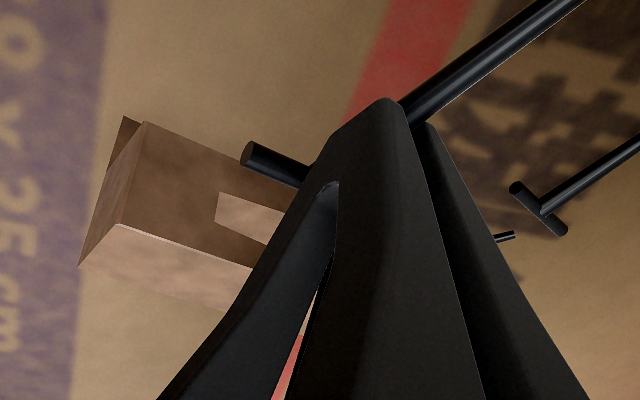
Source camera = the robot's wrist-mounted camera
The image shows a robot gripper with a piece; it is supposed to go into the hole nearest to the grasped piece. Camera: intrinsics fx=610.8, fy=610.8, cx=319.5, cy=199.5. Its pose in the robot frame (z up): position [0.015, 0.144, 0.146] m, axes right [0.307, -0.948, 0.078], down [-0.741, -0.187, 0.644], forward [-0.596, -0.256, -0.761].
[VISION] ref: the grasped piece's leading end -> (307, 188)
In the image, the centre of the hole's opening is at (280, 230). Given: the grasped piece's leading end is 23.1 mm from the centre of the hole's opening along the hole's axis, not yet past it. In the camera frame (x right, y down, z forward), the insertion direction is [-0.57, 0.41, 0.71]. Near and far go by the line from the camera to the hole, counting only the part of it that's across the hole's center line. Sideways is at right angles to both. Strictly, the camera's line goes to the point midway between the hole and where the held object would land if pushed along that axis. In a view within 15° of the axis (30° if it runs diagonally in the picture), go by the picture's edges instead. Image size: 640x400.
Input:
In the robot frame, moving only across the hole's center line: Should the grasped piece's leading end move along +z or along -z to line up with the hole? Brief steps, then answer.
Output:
Move down in the image ≈ 3.8 mm, along [-0.43, -0.71, 0.56]
Move farther from the camera ≈ 8.1 mm, along [0.07, -0.64, -0.76]
z: 3.8 × 0.56 + 8.1 × -0.76 = -4.0 mm
So: -z
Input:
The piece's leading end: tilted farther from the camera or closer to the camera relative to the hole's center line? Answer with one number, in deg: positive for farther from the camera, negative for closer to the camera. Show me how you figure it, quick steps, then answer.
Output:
Leading end at (307, 188)
50 mm back along its center line: (528, 24)
If it were straight, that would be at (529, 20)
The difference has a component of 2.8 px closer to the camera
At about 3.21 px/mm, that's 2.8 / 3.21 = 0.9 mm
Its tail end leans asin(0.9 / 50) = 1° that way, so its leading end points farther from the camera
So: 1
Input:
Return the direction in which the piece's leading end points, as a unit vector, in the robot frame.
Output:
[-0.90, 0.28, -0.34]
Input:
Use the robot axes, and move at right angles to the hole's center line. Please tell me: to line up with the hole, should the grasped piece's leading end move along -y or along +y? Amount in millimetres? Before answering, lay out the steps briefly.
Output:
Move down in the image ≈ 3.8 mm, along [-0.43, -0.71, 0.56]
Move farther from the camera ≈ 8.1 mm, along [0.07, -0.64, -0.76]
y: 3.8 × -0.71 + 8.1 × -0.64 = -7.9 mm
So: -y, 7.9 mm
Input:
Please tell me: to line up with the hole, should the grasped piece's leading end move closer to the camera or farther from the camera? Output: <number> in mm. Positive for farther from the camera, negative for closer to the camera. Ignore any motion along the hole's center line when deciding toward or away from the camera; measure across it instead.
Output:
8.1
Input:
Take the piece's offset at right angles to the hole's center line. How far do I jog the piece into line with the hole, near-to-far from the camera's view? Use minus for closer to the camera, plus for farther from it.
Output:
+8.1 mm
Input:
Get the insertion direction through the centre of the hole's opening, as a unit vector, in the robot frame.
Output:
[-0.90, 0.28, -0.33]
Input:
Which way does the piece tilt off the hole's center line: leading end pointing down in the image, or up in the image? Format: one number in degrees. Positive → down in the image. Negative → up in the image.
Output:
0
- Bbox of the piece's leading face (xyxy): [238, 149, 367, 223]
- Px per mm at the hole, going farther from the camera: 3.5
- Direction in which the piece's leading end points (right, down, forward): [-0.56, 0.39, 0.73]
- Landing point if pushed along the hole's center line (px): (246, 234)
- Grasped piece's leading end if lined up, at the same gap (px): (343, 186)
